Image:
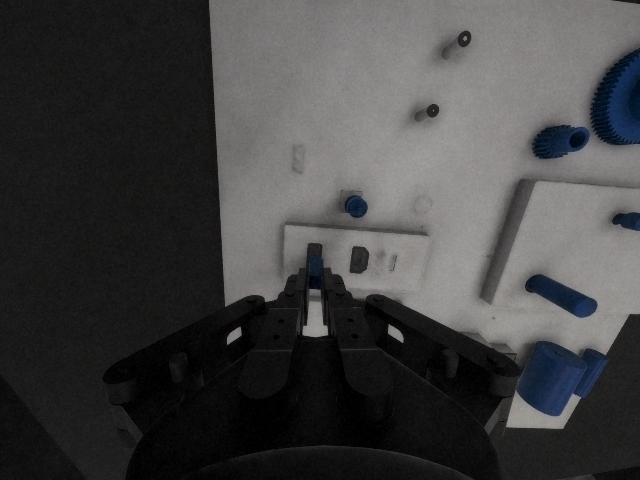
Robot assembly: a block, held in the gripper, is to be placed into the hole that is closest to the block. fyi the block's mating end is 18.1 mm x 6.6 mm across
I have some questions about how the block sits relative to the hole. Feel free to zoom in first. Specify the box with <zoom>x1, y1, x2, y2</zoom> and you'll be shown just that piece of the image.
<zoom>260, 210, 360, 310</zoom>
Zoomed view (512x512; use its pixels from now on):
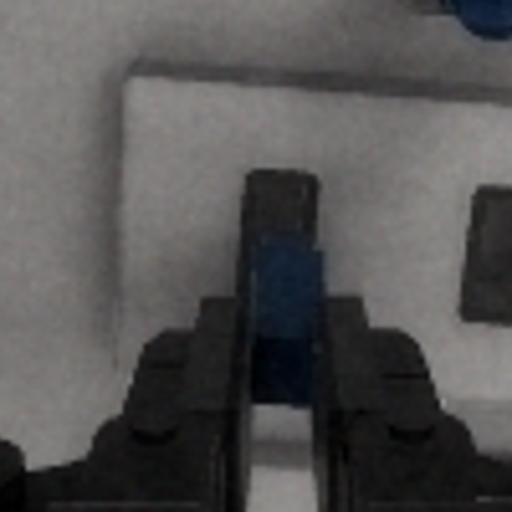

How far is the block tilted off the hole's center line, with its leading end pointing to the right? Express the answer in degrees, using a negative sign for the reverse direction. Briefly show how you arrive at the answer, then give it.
Leading end at (280, 285)
20 mm back along its center line: (283, 346)
If it were straight, that would be at (280, 347)
The difference has a component of 2.7 px to the right
At about 7.47 px/mm, that's 2.7 / 7.47 = 0.4 mm
Its back end leans asin(0.4 / 20) = 1° that way, so its leading end points to the left
Answer: -1
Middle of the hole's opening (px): (277, 242)
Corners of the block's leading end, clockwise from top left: (264, 228), (308, 232), (294, 341), (252, 337)
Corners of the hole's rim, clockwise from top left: (257, 182), (306, 185), (296, 301), (248, 298)
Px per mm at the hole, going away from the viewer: 5.9
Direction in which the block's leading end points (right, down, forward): [-0.05, -0.30, 0.95]
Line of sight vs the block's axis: 24°
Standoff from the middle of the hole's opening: 9.2 mm
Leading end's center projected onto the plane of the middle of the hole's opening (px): (279, 261)
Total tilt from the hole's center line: 1°
